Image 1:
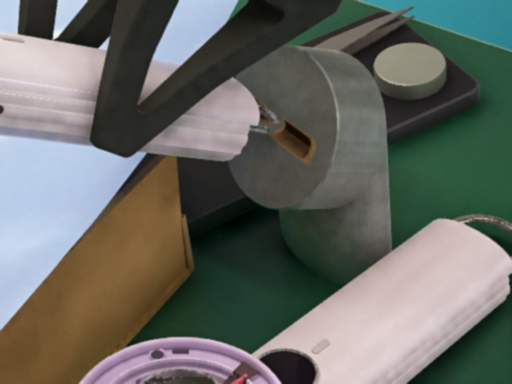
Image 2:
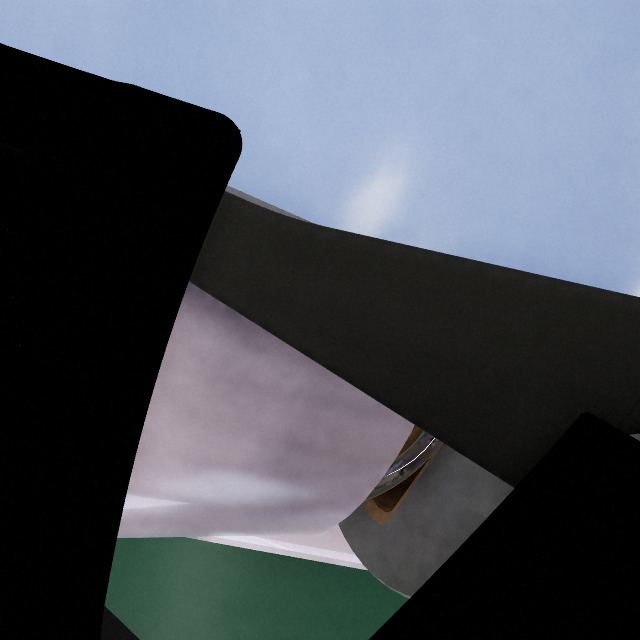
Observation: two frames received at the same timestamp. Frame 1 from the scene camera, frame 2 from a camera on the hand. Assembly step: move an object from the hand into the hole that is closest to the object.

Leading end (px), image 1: [275, 115]
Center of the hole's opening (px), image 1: [277, 127]
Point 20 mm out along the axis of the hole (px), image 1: [233, 125]
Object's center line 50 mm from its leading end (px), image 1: [159, 97]
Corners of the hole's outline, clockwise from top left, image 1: [250, 95], [313, 140], [305, 161], [243, 115]
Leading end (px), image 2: [440, 435]
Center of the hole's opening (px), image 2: [425, 432]
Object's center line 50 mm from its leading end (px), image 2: [193, 400]
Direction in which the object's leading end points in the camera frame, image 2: [0.71, 0.20, 0.68]
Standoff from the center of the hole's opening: 1 mm
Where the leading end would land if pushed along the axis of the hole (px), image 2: [443, 436]
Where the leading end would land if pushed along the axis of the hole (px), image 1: [276, 115]

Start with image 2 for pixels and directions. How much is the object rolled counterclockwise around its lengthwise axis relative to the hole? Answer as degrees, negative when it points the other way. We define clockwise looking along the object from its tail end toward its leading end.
2

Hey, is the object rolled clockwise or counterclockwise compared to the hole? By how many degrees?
Counterclockwise, 2 degrees

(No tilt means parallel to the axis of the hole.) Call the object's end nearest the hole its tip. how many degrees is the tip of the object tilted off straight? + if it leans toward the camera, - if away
-4°

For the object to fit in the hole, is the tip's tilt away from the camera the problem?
Yes

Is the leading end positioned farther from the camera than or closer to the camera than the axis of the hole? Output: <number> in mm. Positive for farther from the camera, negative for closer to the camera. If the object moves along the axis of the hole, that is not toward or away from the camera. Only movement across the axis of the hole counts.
-4

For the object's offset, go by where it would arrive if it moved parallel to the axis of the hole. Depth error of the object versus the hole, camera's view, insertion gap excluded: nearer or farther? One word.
nearer
